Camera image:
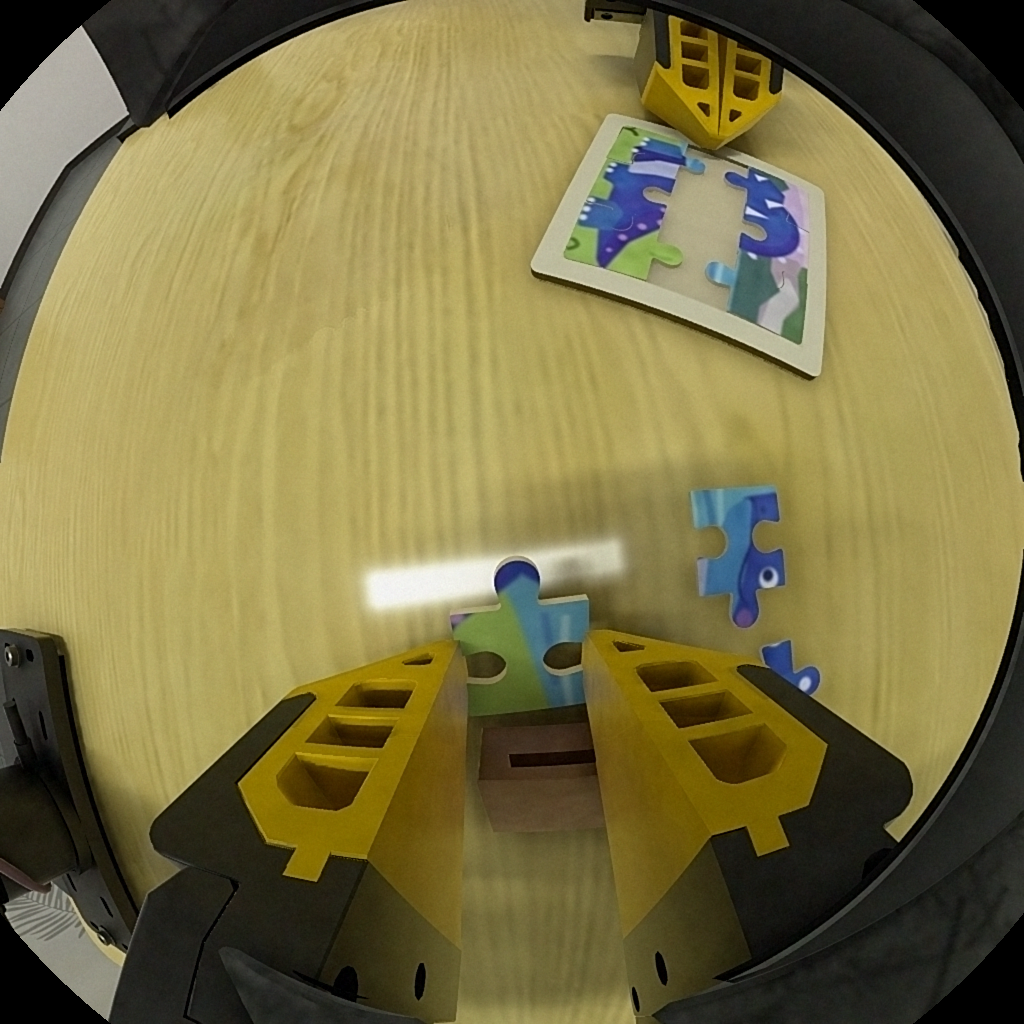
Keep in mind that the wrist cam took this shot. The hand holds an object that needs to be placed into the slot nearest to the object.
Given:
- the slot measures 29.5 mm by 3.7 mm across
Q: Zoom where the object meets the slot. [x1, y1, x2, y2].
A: [360, 430, 770, 840]
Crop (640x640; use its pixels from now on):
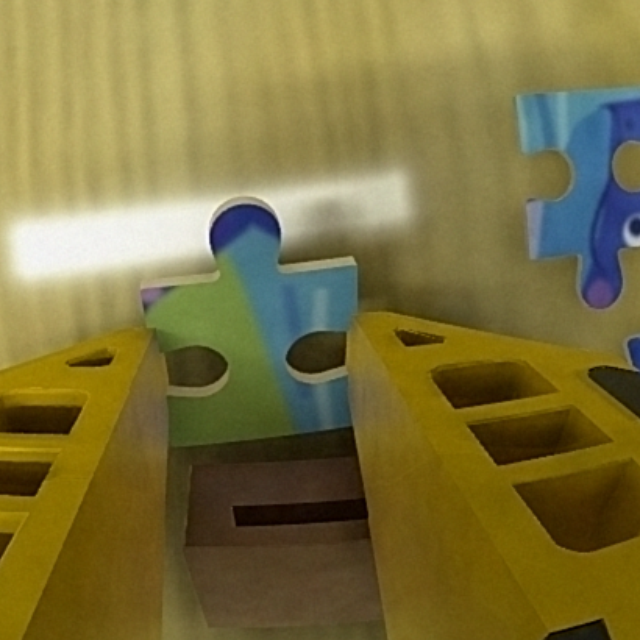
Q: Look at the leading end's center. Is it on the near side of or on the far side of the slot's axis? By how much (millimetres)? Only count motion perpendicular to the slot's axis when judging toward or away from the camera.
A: Far side, 12.9 mm
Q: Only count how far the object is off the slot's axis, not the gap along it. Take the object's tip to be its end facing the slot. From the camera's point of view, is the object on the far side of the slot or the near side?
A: The far side
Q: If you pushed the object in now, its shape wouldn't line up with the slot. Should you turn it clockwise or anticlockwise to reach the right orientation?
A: Turn it clockwise.
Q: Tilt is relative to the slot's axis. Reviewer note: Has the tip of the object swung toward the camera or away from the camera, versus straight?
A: The tip has swung 5° toward the camera.
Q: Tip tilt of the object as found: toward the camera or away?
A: As found, the tip is tilted 5° toward the camera.
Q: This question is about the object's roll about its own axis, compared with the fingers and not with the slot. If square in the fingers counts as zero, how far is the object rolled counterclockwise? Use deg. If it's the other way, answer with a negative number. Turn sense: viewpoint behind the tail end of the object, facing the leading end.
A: 3
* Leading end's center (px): (263, 433)
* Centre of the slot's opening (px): (336, 511)
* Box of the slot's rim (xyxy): [231, 490, 441, 526]
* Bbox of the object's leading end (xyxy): [171, 416, 356, 447]
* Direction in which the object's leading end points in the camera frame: [0.09, 0.93, 0.35]
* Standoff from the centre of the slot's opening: 3.3 mm
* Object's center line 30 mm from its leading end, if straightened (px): (246, 281)
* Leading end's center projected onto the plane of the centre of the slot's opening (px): (265, 446)
